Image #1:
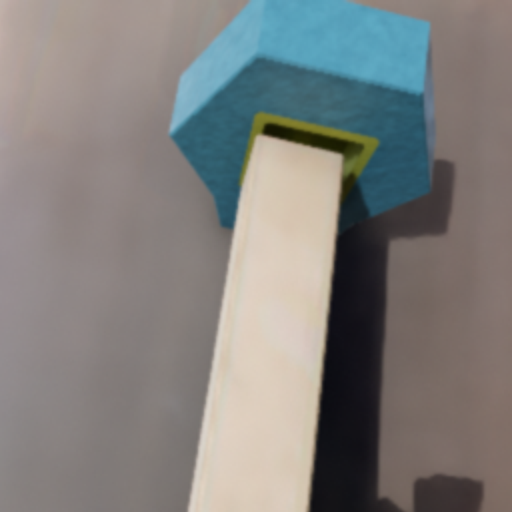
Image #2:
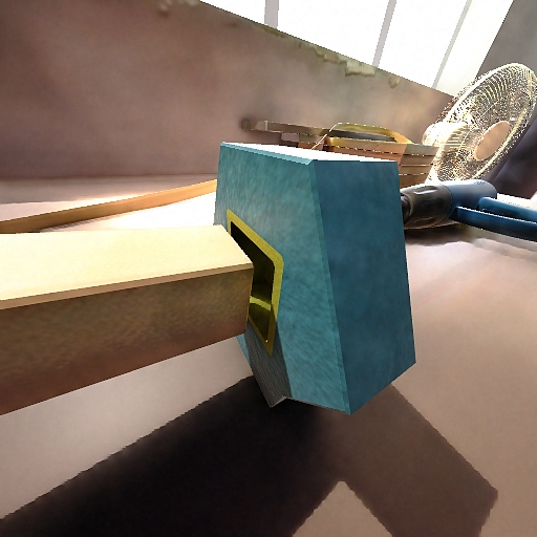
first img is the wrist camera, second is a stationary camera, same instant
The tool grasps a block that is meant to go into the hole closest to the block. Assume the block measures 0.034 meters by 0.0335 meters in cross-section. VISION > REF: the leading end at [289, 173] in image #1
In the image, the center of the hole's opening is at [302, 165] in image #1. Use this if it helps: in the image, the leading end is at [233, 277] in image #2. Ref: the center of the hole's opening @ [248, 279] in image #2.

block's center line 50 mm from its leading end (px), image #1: [274, 286]
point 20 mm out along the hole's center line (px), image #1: [296, 210]
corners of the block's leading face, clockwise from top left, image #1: [256, 131], [346, 153], [316, 209], [240, 191]
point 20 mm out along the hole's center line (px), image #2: [197, 293]
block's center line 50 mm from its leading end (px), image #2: [72, 306]
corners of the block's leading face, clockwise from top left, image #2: [222, 223], [256, 264], [246, 334], [220, 285]
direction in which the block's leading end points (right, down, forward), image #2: [0.86, -0.15, 0.48]
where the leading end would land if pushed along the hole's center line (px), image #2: [243, 274]
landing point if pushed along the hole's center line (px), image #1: [291, 163]

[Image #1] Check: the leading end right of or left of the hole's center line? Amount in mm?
left, 4.6 mm

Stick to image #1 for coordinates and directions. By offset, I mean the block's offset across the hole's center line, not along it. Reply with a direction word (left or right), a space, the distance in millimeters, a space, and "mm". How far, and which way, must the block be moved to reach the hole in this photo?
right 4.6 mm

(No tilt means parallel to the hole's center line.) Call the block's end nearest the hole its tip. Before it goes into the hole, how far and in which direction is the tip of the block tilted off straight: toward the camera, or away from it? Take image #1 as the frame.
5° away from the camera

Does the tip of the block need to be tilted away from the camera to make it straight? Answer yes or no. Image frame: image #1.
no

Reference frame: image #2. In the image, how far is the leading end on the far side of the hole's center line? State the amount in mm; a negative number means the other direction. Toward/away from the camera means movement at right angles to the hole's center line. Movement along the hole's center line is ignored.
3.9

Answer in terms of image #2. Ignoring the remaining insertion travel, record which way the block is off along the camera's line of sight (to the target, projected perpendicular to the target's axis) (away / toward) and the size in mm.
Away, 3.9 mm
